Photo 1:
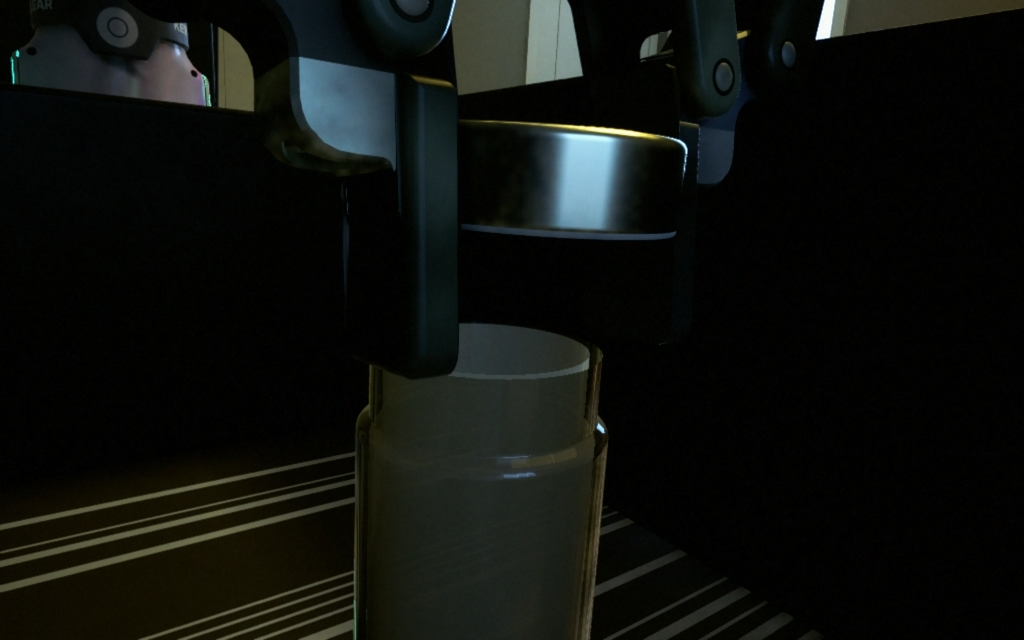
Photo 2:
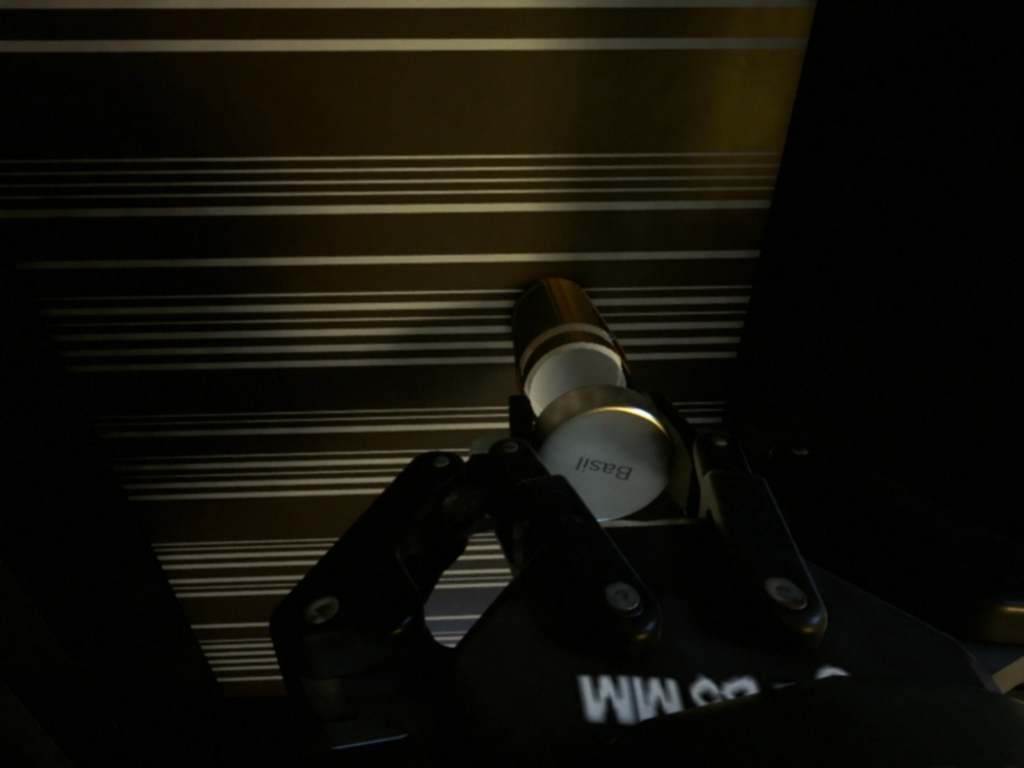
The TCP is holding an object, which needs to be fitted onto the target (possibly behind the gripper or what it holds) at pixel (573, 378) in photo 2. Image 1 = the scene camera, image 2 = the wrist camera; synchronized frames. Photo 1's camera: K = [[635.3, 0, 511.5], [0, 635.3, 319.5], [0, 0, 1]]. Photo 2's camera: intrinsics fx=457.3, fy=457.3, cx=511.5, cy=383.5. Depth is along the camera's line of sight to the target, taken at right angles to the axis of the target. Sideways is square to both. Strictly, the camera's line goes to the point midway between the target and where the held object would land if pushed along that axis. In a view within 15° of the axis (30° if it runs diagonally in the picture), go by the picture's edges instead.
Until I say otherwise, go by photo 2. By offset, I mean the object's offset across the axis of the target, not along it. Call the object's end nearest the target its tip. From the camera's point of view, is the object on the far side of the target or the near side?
The far side

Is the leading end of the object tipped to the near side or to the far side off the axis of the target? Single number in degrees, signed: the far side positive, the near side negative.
-1

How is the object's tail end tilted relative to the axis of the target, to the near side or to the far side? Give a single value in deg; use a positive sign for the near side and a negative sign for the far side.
-1
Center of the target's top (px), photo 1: [484, 411]
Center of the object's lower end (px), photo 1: [533, 223]
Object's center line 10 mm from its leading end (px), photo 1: [538, 159]
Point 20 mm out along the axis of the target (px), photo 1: [489, 300]
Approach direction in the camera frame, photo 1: [-0.06, 0.98, 0.20]
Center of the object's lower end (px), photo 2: [595, 442]
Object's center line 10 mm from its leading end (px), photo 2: [601, 461]
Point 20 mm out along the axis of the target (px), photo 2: [581, 403]
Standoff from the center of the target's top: 0.0334 m
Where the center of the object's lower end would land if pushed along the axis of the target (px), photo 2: [578, 395]
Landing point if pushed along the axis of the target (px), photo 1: [521, 422]
